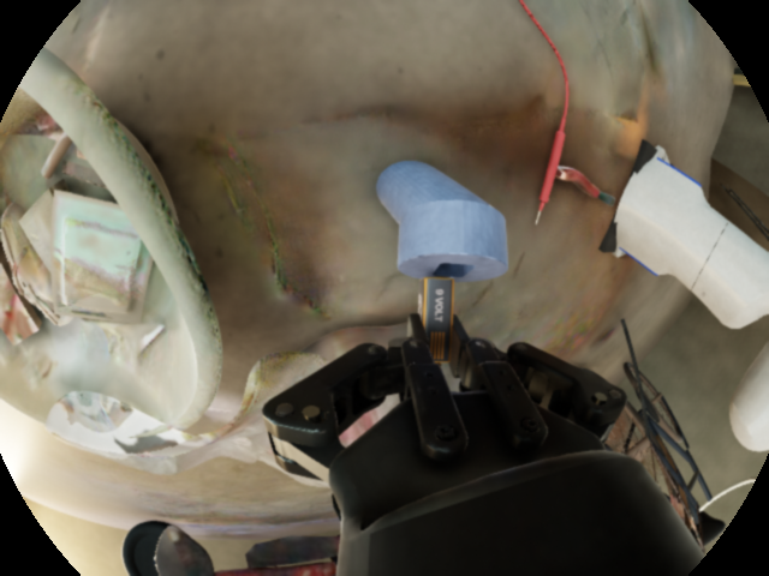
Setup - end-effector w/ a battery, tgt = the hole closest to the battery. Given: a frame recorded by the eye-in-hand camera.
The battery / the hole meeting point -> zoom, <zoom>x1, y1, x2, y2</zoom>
<zoom>360, 240, 510, 390</zoom>
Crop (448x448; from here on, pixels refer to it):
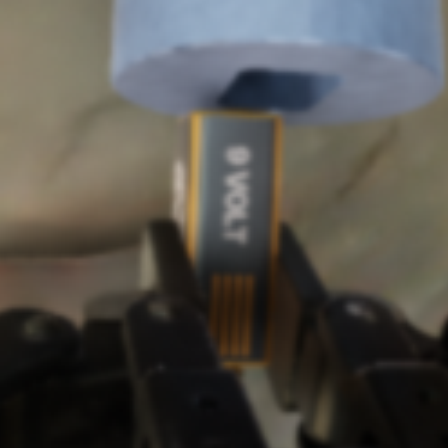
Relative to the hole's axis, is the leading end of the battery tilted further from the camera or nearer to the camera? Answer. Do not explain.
Nearer
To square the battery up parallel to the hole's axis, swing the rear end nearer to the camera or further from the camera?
Nearer
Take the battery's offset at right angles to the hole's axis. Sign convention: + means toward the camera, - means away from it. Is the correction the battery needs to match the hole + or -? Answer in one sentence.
The correction is +.
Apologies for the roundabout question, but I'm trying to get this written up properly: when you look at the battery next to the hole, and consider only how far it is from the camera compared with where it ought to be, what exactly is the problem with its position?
It's too far from the camera
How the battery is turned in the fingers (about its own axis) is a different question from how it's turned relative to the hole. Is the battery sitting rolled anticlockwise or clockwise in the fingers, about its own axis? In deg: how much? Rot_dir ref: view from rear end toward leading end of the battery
1 degree anticlockwise
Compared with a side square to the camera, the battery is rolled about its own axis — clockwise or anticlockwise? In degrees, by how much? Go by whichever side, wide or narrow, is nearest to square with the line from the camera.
10 degrees clockwise
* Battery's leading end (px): (226, 117)
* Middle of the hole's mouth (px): (277, 91)
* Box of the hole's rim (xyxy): [213, 67, 351, 111]
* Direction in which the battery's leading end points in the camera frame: [0.04, -1.00, 0.04]
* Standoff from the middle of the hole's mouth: 3 mm
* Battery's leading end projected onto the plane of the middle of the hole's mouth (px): (226, 102)
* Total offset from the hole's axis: 13 mm
